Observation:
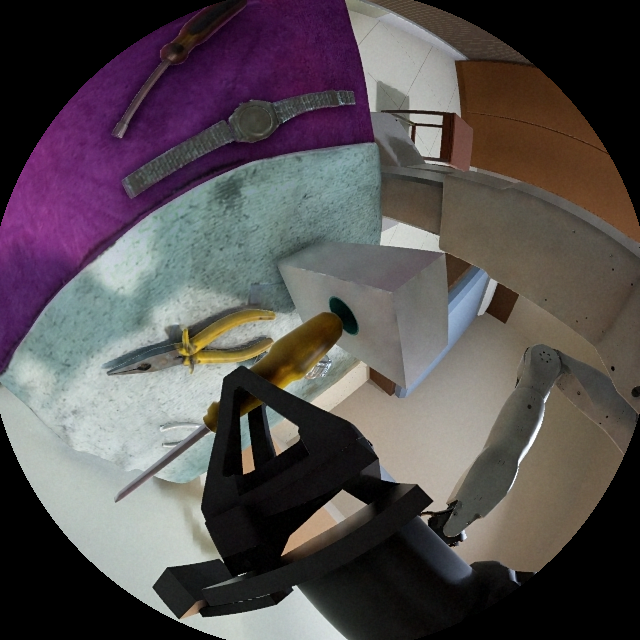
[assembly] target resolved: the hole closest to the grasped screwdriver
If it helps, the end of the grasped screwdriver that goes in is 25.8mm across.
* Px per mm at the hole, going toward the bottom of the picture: 1.6
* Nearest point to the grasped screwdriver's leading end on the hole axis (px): (337, 319)
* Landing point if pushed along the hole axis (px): (342, 315)
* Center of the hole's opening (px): (343, 316)

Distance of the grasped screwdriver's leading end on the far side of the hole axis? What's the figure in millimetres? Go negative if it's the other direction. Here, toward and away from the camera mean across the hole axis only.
0

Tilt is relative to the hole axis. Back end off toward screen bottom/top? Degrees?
Toward screen bottom, 6°

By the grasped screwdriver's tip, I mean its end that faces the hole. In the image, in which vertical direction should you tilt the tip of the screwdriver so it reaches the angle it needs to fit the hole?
Down
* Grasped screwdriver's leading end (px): (337, 319)

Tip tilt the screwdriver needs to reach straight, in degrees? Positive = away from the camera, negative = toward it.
+3°
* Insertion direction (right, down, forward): [0.79, -0.52, 0.32]
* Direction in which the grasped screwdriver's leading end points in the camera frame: [0.74, -0.61, 0.28]
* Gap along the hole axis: 4 mm
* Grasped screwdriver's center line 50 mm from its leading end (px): (274, 372)
